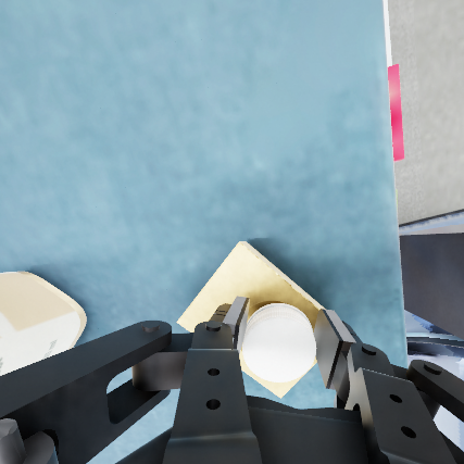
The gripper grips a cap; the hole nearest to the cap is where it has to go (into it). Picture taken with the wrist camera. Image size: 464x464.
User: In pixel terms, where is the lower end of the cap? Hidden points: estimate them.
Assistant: (278, 335)
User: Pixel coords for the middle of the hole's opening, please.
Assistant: (272, 335)
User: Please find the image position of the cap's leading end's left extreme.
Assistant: (244, 337)
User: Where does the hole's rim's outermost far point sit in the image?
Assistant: (274, 367)
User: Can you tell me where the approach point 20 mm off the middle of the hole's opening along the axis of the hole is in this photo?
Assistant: (273, 351)
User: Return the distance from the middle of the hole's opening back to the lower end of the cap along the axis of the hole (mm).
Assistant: 3.4 mm
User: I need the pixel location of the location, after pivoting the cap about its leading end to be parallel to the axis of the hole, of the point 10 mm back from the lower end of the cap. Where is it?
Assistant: (279, 342)
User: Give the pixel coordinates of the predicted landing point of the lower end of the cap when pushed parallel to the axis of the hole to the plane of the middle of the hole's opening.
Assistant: (278, 333)
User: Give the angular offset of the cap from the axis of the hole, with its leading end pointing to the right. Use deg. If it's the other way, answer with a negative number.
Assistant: 1
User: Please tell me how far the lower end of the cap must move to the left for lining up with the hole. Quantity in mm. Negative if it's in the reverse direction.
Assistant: 3.4
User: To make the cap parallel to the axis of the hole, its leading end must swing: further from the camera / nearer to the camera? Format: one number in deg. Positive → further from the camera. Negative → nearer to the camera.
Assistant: 2
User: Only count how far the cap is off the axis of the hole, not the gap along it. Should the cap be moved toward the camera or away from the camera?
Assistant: away from the camera
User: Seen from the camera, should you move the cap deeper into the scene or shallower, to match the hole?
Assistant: Deeper
